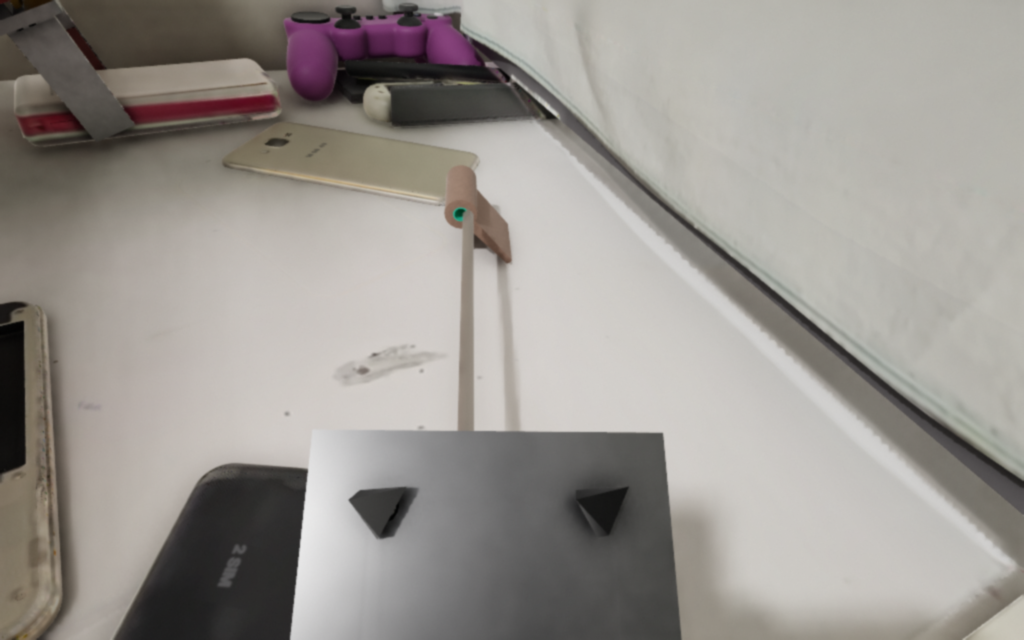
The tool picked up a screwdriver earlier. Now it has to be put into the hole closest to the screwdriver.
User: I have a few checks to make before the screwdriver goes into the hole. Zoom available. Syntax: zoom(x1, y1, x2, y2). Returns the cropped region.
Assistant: zoom(410, 150, 510, 250)
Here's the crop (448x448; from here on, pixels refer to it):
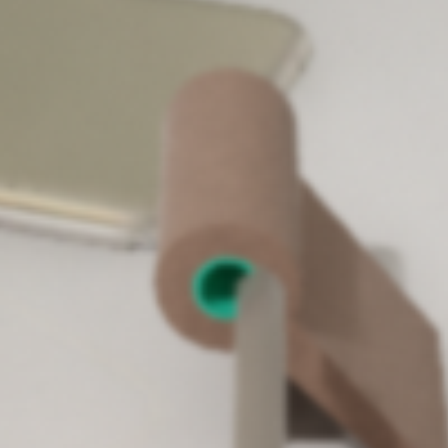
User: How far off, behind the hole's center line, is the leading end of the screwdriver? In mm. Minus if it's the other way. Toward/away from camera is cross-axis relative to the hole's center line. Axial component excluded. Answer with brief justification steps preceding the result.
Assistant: Leading end at [260, 266], hole at [228, 288]
Gap along the axis ≈ 10.0 mm
Pushed straight in, it lands at [260, 221]
Its miss has a component of 67.7 px toward the viewer
Scale that way ≈ 8.37 px/mm
Offset = 67.7 / 8.37 = 8.1 mm
=> -8.1
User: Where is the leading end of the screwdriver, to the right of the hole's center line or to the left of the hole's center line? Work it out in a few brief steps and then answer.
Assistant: Leading end at [260, 266], hole at [228, 288]
Gap along the axis ≈ 10.0 mm
Pushed straight in, it lands at [260, 221]
Its miss has a component of 31.9 px to the right
Scale that way ≈ 9.35 px/mm
Offset = 31.9 / 9.35 = 3.4 mm
=> Right
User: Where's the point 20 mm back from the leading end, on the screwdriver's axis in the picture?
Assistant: [259, 366]
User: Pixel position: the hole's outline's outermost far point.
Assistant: [228, 314]
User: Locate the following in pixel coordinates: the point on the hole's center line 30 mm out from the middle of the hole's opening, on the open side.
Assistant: [225, 436]
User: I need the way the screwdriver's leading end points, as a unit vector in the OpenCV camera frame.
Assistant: [-0.05, -0.63, 0.77]
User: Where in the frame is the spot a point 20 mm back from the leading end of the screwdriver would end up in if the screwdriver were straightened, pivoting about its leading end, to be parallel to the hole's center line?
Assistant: [261, 366]
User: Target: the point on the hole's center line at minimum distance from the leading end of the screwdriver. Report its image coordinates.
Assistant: [227, 335]
